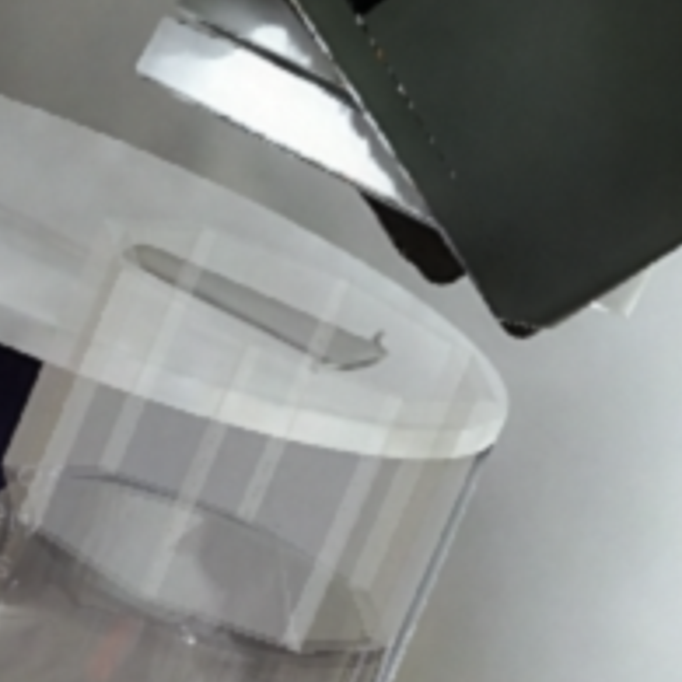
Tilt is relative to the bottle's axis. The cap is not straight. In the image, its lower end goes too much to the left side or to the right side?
left
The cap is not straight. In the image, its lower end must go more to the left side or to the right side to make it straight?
right
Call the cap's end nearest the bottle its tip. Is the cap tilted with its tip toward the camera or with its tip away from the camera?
It's tilted 14° with its tip toward the camera.
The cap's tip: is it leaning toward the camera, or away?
toward
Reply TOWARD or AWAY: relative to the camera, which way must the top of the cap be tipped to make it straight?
TOWARD
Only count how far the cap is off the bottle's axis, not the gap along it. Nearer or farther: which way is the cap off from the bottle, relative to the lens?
Nearer
